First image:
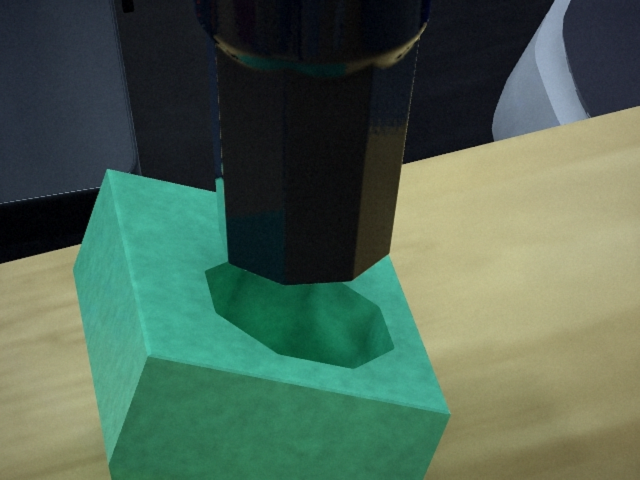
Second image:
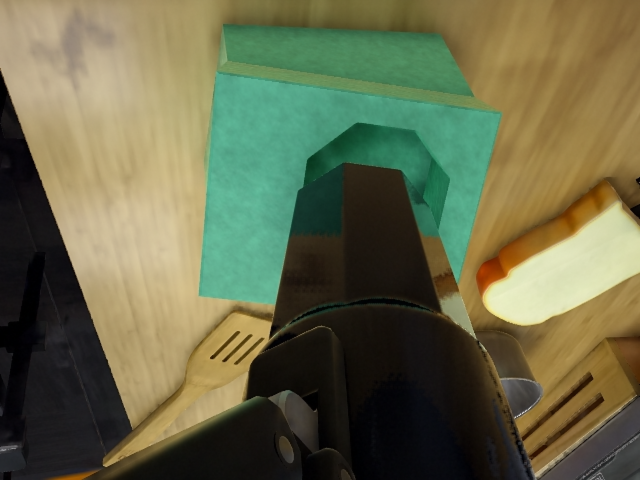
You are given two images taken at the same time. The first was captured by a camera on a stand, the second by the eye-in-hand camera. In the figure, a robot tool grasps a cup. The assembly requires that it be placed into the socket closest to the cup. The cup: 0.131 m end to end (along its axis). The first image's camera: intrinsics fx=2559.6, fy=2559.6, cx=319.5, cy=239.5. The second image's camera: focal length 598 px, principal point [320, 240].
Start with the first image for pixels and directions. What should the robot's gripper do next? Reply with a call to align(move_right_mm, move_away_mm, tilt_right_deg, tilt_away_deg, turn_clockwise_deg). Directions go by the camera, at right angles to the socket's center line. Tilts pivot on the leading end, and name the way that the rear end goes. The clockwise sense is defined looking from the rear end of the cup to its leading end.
align(6.3, -5.7, 16, 6, 0)
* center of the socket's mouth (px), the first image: [299, 309]
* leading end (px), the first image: [303, 242]
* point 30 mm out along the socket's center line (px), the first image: [330, 229]
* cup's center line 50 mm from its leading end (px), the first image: [308, 100]
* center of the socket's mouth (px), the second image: [374, 197]
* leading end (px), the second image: [359, 220]
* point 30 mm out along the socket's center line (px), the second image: [383, 222]
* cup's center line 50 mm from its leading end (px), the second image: [365, 314]
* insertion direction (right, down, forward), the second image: [-0.03, -0.37, 0.93]
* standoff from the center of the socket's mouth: 20 mm
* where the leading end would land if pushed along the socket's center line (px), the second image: [354, 204]
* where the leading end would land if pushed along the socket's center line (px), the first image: [283, 294]
